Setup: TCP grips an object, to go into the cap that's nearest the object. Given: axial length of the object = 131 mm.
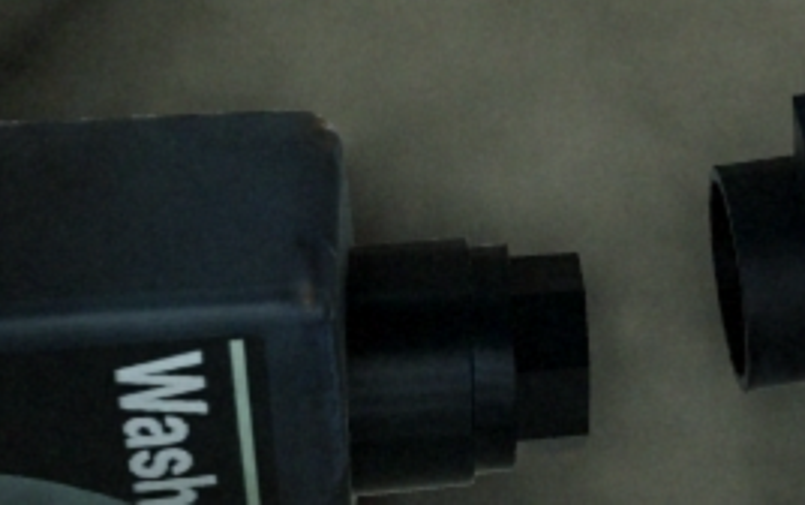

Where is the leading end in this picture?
[580, 349]
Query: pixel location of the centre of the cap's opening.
[727, 278]
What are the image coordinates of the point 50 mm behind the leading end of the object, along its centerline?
[175, 384]
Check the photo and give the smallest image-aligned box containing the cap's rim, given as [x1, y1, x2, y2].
[710, 180, 745, 377]
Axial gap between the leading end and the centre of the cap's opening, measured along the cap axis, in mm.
20.7 mm
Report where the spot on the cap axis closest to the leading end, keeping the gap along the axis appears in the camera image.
[574, 302]
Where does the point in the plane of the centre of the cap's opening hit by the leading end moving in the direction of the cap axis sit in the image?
[736, 324]
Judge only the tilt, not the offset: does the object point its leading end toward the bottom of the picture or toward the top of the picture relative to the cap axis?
Down
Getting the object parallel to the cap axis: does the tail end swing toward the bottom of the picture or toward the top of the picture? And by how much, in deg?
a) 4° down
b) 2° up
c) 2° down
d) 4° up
a
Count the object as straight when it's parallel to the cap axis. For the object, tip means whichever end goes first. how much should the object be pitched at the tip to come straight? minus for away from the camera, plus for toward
+3°
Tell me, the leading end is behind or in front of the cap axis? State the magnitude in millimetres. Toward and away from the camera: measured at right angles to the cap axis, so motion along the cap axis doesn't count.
Hard to tell from this view: probably between 9.0 mm in front and 6.0 mm behind. A closer look or another angle would help.
